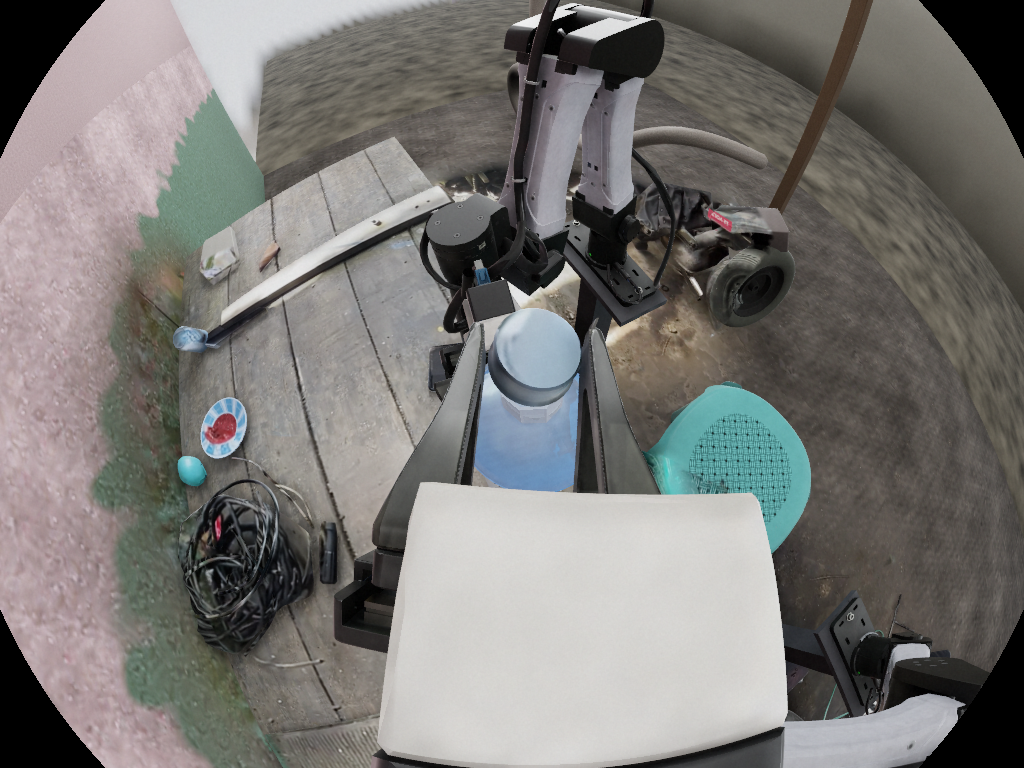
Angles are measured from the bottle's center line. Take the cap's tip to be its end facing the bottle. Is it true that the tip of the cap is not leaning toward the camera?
Yes

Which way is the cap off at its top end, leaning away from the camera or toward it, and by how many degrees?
Toward the camera, 9.9°

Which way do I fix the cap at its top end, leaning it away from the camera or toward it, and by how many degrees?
Away from the camera, 9.9°

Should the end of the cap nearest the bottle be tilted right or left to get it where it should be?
right
